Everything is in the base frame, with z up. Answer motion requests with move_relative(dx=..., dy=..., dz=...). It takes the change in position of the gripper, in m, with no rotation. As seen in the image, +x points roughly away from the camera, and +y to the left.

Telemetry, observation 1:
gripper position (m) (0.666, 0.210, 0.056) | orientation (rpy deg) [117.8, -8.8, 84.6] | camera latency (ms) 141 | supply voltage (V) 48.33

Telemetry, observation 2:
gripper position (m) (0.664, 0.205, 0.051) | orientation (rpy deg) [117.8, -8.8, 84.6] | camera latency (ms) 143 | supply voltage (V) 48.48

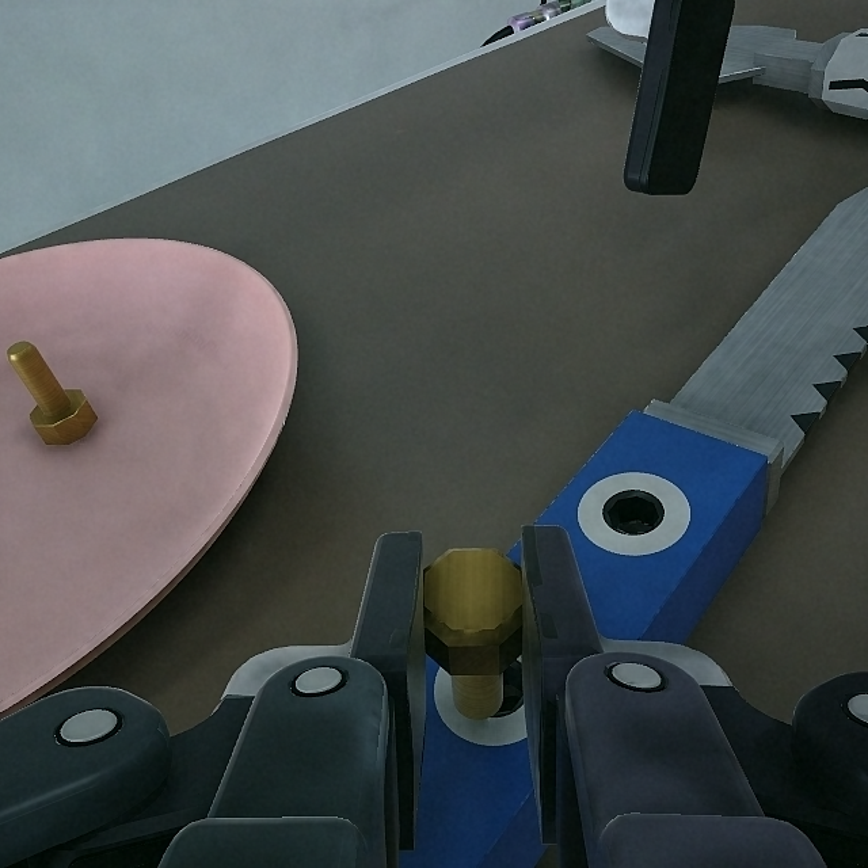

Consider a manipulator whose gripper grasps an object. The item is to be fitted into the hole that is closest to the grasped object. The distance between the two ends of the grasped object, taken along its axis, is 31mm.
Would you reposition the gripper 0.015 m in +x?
move_relative(dx=0.015, dy=0.000, dz=0.000)
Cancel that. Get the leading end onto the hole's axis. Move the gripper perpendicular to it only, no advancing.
move_relative(dx=0.004, dy=-0.003, dz=0.000)
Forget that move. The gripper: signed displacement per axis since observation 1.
(-0.002, -0.005, -0.005)
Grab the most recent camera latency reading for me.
143 ms
